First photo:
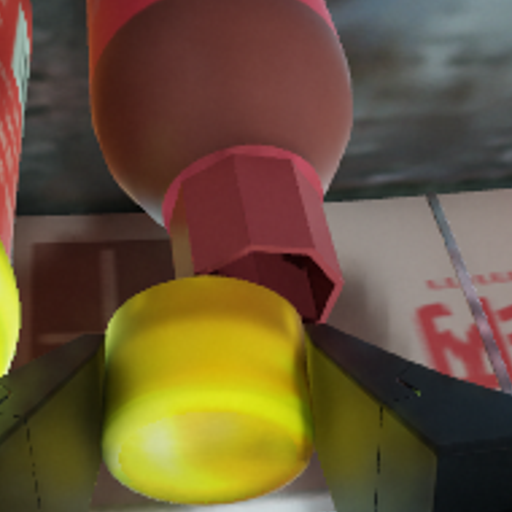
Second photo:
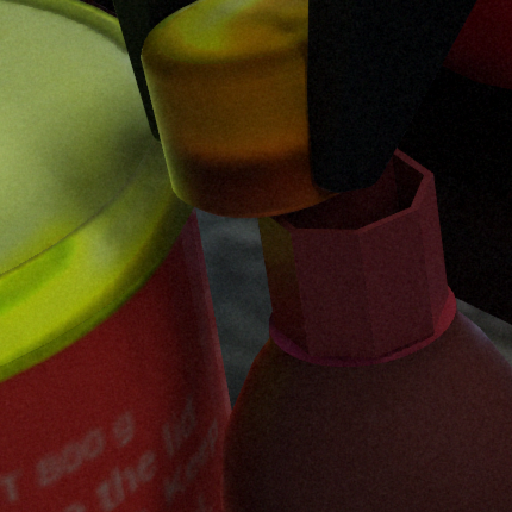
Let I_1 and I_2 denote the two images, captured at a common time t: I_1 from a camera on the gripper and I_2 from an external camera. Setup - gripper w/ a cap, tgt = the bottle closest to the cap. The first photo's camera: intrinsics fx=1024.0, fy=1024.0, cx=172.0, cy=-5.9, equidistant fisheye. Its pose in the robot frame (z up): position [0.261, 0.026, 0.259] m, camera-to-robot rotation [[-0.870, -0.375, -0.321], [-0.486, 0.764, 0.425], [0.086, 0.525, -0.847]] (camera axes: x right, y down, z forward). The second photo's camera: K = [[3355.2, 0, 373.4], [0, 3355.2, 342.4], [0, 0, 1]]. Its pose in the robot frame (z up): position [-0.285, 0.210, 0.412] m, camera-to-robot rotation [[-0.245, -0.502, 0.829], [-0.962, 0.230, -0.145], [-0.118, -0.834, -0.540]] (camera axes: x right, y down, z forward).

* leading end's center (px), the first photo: (205,332)
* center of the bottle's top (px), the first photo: (262,300)
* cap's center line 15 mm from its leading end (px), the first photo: (206,402)
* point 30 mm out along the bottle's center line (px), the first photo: (290,443)
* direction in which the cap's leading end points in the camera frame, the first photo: [0.00, -0.54, 0.84]
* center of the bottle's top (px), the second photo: (344,189)
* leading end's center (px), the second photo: (277,172)
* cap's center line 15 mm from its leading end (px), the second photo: (259,89)
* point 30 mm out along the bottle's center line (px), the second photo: (320,23)
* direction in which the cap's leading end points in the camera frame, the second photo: [0.19, 0.86, 0.48]
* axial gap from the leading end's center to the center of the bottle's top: 2.2 mm
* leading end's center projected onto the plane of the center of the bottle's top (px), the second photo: (279,184)
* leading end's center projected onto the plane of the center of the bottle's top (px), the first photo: (203,323)
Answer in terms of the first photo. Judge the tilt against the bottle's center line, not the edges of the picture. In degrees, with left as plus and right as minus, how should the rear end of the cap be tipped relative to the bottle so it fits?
-5°
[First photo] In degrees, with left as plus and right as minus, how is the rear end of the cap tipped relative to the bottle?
+5°
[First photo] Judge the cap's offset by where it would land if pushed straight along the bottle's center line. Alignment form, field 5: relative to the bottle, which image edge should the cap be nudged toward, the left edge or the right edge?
Right edge
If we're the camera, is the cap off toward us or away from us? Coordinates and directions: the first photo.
away from us
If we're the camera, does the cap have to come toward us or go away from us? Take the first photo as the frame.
toward us
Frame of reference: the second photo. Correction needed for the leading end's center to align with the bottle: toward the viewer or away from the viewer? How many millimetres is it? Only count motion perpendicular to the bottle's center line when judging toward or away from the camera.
toward, 4.8 mm
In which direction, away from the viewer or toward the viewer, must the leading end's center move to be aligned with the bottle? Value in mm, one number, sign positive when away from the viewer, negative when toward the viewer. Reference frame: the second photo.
-4.8
